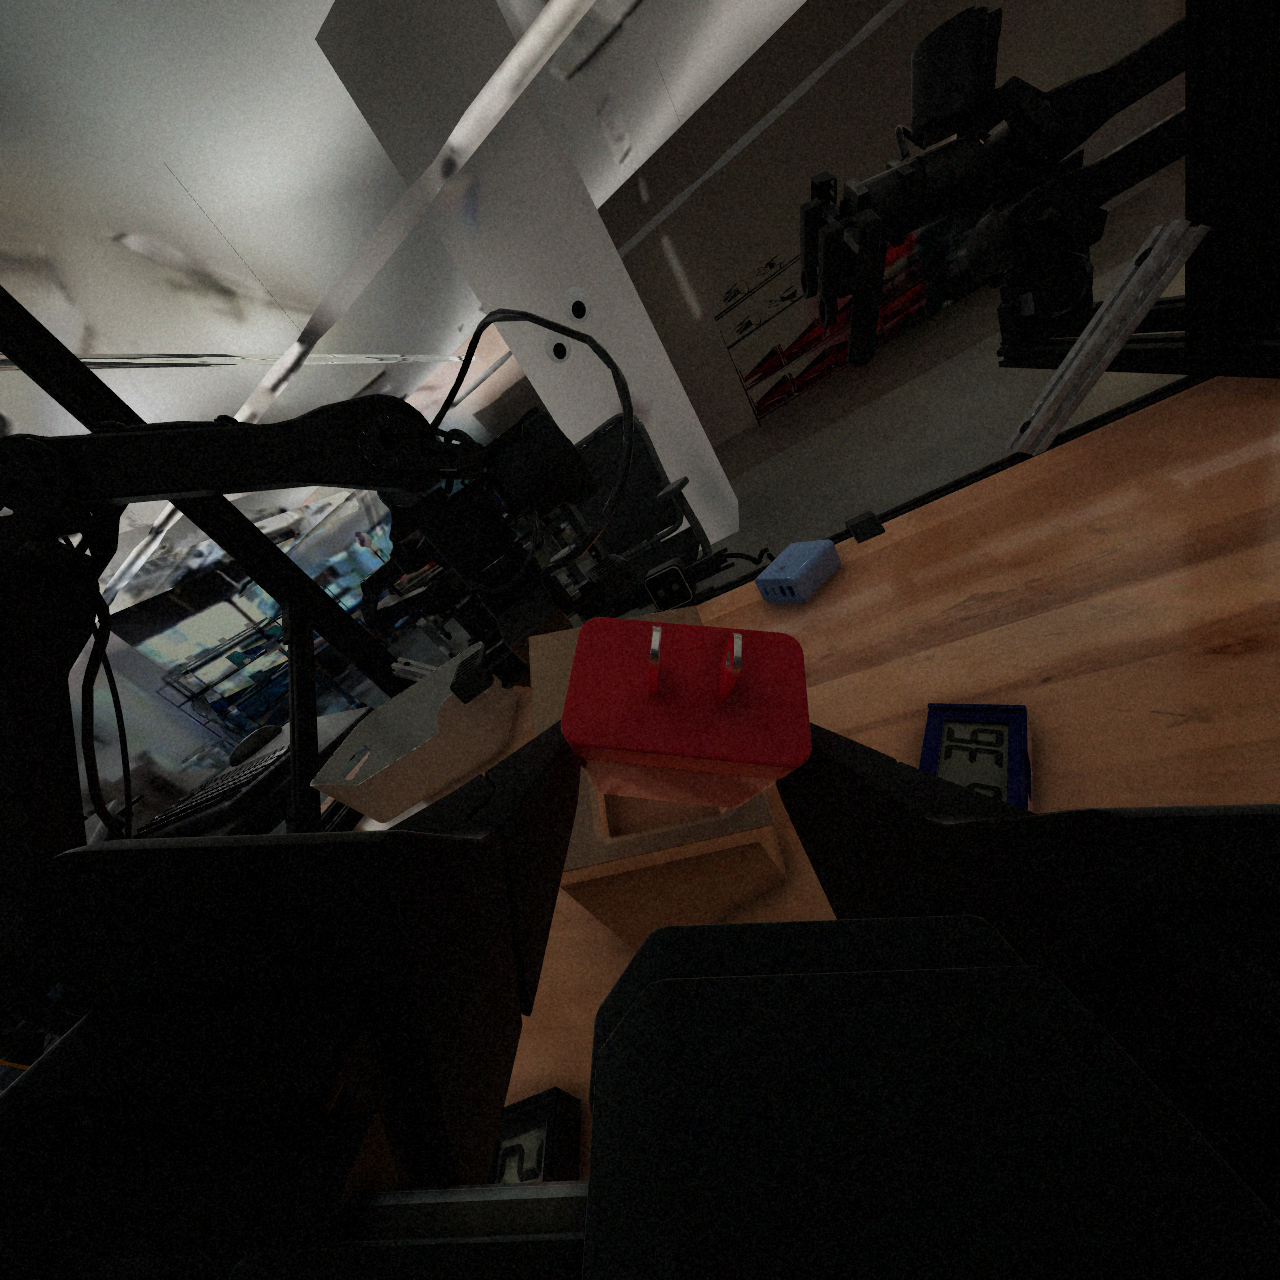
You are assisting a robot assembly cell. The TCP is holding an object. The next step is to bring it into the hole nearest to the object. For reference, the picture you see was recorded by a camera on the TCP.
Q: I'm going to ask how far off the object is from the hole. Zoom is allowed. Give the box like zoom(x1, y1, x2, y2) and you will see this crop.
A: zoom(470, 530, 870, 930)
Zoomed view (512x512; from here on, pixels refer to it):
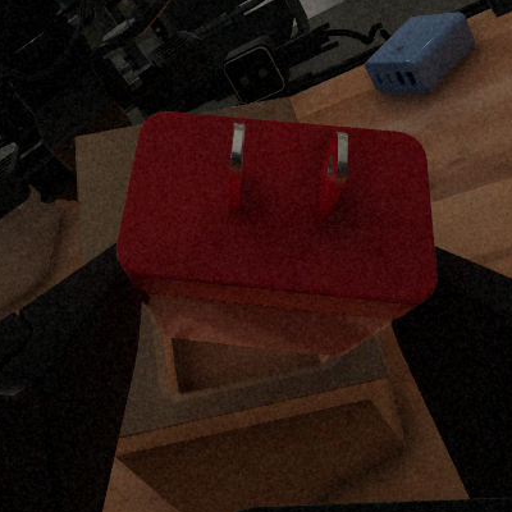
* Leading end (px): (256, 287)
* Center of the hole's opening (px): (242, 327)
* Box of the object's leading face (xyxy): [153, 224, 353, 359]
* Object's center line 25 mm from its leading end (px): (264, 257)
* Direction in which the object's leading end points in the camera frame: [0.01, 0.48, 0.88]
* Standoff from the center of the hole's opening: 35 mm
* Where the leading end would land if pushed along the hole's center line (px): (257, 329)
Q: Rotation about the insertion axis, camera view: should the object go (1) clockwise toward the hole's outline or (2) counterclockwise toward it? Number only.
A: 2
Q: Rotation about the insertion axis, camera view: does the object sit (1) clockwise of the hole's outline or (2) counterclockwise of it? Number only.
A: 1
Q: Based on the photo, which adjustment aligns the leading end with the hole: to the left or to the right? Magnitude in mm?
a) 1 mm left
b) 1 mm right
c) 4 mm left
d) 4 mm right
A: c
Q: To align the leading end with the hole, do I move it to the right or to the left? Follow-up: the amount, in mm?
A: Left, 4 mm
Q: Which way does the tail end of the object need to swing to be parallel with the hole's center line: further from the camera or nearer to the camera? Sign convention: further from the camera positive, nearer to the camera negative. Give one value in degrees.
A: 6
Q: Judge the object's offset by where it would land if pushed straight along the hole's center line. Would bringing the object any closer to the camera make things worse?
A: Yes
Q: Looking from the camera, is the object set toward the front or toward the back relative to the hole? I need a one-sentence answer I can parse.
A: It is set toward the front.
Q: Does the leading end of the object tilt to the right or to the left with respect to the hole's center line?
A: Left
